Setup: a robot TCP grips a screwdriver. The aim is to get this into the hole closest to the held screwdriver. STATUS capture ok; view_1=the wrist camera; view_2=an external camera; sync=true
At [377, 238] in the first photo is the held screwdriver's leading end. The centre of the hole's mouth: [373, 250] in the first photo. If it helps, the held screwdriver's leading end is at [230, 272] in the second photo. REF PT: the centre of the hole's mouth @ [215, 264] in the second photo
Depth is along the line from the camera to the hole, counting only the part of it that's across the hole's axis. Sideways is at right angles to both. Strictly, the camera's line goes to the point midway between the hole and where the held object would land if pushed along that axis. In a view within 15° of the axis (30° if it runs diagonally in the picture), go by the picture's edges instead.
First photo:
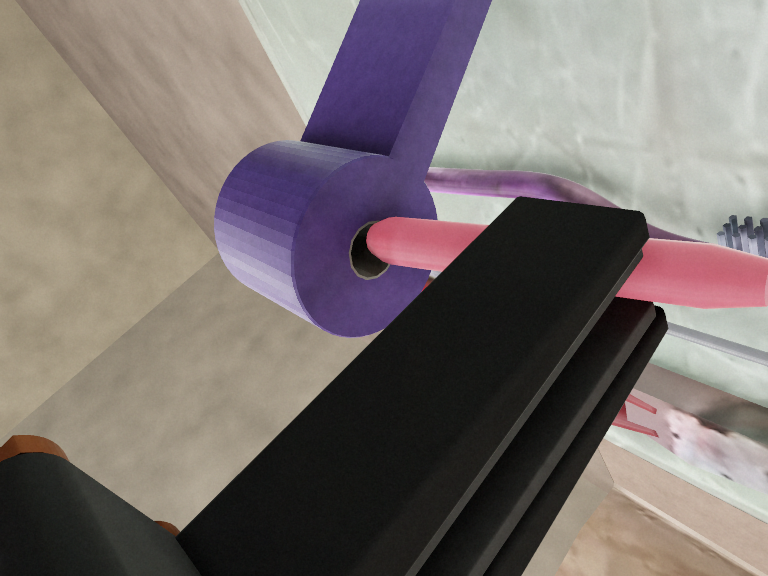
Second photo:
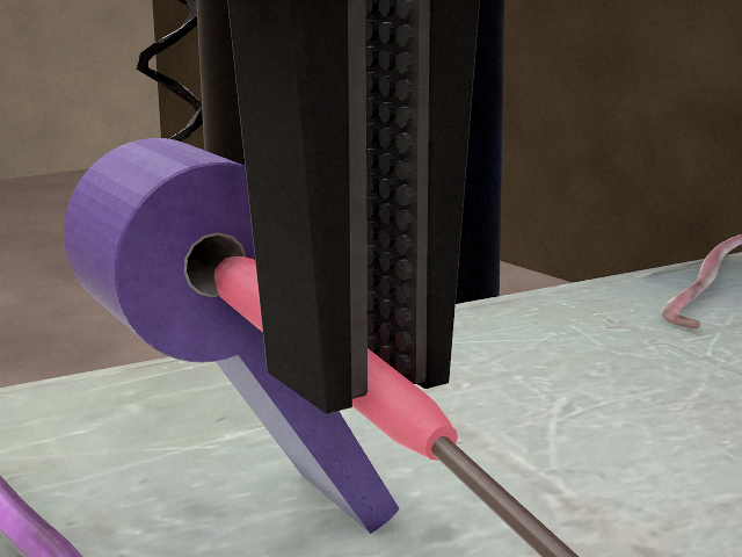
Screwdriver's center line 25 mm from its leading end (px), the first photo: [473, 251]
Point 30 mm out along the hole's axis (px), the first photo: [476, 287]
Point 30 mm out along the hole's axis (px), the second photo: [280, 303]
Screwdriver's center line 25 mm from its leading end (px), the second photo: [288, 322]
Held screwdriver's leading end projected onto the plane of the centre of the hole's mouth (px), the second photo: [227, 271]
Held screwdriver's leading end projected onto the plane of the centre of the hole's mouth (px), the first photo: [373, 237]
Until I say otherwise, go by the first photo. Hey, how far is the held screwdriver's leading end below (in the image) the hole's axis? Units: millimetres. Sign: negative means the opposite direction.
-2.7
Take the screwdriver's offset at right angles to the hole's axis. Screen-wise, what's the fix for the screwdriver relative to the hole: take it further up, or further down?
Take it further down on the screen.
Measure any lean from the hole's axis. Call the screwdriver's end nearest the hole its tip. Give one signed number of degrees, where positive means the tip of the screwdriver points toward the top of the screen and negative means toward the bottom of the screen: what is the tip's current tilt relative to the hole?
-8
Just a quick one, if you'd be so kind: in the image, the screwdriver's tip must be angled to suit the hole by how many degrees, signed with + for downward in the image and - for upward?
-8°
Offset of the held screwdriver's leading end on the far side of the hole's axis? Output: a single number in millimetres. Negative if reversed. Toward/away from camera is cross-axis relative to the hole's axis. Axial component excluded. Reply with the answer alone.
-1.1
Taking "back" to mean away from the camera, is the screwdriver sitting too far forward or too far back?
too far forward
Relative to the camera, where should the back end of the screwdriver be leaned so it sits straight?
Toward the camera
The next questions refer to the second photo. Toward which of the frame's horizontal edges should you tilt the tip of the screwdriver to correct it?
Toward the bottom edge
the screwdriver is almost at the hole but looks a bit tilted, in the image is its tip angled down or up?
its tip is angled up.
